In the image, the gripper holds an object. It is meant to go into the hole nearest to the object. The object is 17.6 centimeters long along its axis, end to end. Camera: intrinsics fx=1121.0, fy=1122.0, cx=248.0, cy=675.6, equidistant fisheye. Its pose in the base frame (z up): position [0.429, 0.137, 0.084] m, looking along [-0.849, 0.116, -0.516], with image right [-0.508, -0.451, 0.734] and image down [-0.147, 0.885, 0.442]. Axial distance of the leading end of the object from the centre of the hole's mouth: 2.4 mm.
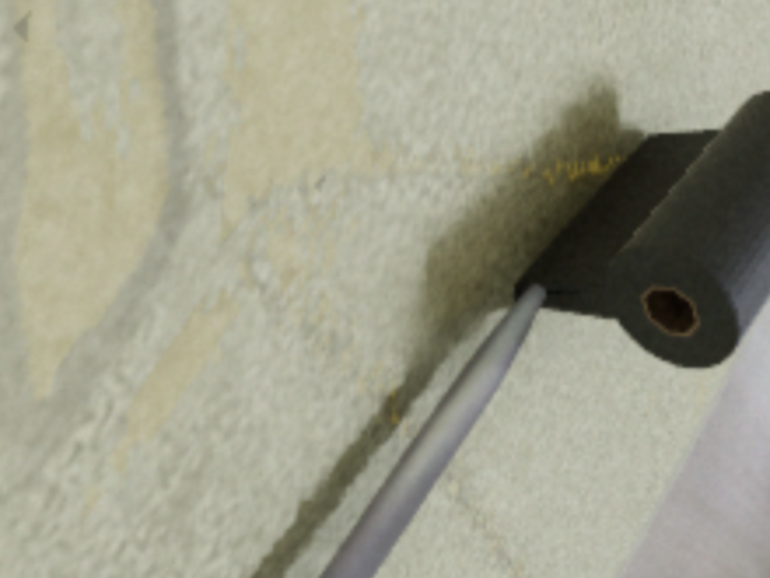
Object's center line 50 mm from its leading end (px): (360, 550)
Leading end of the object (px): (539, 289)
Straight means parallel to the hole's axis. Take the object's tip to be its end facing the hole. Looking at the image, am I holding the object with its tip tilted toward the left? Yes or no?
Yes
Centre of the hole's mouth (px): (670, 310)
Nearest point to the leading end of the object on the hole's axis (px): (662, 320)
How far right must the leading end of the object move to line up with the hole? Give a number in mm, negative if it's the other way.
+16.4
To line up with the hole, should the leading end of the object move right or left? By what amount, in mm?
Right, 16.4 mm
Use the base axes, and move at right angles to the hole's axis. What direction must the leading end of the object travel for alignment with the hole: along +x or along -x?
+x
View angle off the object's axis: 55 deg
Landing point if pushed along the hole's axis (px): (547, 280)
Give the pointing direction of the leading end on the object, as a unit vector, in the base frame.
[-0.31, -0.95, -0.03]
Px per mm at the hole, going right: 7.2
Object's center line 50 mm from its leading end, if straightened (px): (339, 519)
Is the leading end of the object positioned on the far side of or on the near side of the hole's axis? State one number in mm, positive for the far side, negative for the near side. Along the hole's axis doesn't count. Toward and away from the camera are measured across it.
+12.3
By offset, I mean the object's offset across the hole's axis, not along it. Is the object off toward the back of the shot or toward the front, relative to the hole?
Toward the back
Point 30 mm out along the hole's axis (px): (566, 447)
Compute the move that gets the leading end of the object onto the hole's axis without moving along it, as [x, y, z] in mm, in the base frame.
[2.1, -1.0, 20.3]
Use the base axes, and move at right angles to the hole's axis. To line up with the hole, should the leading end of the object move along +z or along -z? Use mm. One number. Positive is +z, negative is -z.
+20.3
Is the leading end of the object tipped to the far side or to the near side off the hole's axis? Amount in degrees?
Near side, 5 deg
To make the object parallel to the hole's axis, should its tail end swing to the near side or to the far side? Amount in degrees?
Near side, 5 deg
